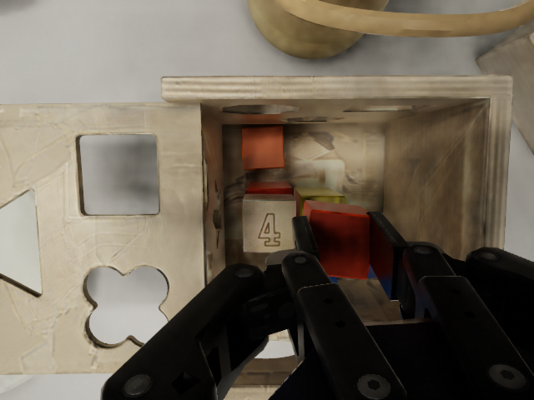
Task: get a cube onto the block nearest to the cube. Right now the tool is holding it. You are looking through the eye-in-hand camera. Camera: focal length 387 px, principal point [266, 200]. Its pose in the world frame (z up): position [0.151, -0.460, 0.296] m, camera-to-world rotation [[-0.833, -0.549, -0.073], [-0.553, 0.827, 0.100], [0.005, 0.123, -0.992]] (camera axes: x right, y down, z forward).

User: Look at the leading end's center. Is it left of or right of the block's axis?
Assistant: left

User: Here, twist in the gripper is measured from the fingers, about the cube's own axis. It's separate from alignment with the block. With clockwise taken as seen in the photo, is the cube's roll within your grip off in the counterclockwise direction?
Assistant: No

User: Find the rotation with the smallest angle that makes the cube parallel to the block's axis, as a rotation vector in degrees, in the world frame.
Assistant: [2, 1, 0]

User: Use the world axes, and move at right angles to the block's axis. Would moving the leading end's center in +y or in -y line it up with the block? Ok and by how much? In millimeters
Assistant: 1 mm -y

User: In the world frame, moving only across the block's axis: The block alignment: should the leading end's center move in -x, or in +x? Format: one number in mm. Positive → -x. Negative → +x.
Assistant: 4

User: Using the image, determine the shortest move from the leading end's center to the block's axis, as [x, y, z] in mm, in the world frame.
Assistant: [-3.8, -0.6, 0.0]

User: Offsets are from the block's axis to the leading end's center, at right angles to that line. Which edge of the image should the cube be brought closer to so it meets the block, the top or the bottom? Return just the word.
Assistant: bottom

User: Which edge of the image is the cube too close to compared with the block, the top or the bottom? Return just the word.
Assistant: top

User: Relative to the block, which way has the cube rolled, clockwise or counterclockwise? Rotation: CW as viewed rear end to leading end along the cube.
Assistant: clockwise
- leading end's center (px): [329, 230]
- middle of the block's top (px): [322, 218]
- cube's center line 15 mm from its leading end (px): [334, 238]
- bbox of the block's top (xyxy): [299, 195, 346, 241]
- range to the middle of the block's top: 24.0 cm
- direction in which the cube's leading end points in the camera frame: [-0.01, -0.16, 0.99]
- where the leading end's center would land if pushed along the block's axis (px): [317, 216]
